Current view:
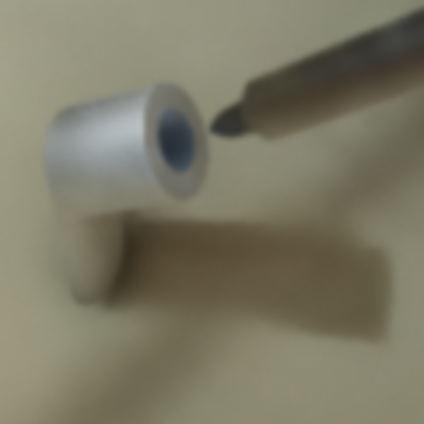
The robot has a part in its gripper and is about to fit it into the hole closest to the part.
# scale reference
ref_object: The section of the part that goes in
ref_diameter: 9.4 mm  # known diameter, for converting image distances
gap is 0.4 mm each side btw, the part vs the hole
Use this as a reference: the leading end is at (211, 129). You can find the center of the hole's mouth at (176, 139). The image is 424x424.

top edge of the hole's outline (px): (170, 107)
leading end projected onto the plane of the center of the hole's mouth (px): (170, 138)
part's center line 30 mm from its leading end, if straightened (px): (385, 94)
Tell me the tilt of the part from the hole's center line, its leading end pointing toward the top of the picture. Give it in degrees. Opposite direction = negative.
-6.5
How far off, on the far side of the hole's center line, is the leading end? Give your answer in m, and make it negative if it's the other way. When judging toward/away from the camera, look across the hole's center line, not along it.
-0.0016
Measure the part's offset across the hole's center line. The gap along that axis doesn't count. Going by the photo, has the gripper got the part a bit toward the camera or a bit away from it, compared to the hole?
A bit toward the camera, 1.6 mm.
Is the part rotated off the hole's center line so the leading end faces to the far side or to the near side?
far side
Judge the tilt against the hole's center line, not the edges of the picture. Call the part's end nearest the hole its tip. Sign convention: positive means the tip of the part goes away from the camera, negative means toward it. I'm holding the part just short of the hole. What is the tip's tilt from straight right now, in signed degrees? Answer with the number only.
8.6
